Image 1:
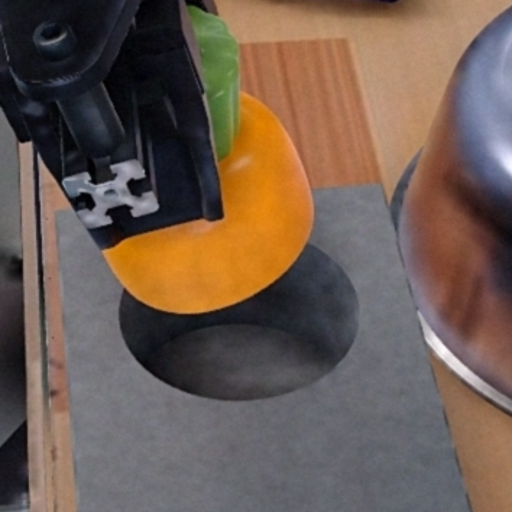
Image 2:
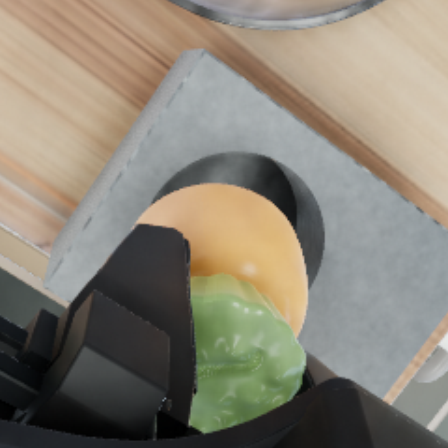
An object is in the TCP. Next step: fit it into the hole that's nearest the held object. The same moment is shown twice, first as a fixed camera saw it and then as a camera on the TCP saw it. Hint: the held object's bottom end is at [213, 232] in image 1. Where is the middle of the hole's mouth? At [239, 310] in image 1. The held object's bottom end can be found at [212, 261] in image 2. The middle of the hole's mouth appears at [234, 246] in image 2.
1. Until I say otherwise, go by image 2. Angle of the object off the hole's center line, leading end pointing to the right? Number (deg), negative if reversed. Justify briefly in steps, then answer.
Leading end at [212, 261]
30 mm back along its center line: [214, 343]
If it were straight, that would be at [236, 303]
The difference has a component of 21.0 px to the left
At about 5.55 px/mm, that's 21.0 / 5.55 = 3.8 mm
Its tail end leans asin(3.8 / 30) = 7° that way, so its leading end points to the right
Answer: +7

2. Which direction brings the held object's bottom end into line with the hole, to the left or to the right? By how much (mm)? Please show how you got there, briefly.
Leading end at [212, 261], hole at [234, 246]
Gap along the axis ≈ 14.3 mm
Pushed straight in, it lands at [204, 246]
Its miss has a component of 30.7 px to the left
Scale that way ≈ 4.28 px/mm
Offset = 30.7 / 4.28 = 7.2 mm
Answer: 7.2 mm right

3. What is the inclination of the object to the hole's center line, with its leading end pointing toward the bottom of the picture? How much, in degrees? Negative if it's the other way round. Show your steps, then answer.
Leading end at [212, 261]
30 mm back along its center line: [214, 343]
If it were straight, that would be at [236, 303]
The difference has a component of 40.6 px toward the bottom of the picture
At about 5.33 px/mm, that's 40.6 / 5.33 = 7.6 mm
Its tail end leans asin(7.6 / 30) = 15° that way, so its leading end points toward the top of the picture
Answer: -15
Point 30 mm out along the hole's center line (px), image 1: [240, 189]
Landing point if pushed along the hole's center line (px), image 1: [213, 289]

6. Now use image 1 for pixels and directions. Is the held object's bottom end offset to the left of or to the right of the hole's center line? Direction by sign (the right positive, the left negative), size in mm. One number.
-4.7

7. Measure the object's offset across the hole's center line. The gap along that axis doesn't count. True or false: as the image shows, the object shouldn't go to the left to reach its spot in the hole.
True
